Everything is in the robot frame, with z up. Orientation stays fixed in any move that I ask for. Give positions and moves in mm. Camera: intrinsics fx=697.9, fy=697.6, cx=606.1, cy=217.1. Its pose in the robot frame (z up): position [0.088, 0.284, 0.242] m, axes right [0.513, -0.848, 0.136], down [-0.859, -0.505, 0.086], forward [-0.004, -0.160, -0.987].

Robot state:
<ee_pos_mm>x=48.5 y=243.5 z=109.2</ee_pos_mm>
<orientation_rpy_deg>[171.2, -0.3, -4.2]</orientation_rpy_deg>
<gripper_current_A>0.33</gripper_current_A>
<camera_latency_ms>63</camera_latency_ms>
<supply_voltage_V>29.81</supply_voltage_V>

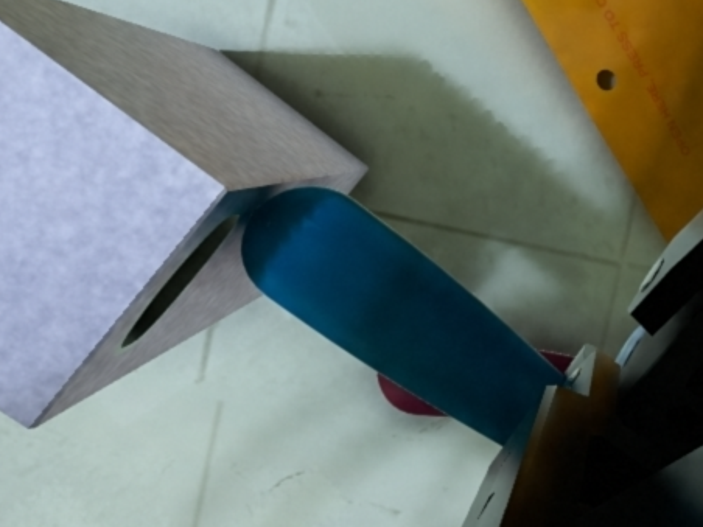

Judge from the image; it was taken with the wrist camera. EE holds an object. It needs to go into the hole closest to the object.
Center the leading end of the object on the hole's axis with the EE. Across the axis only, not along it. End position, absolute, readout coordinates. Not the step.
x=34.9 y=245.5 z=118.6
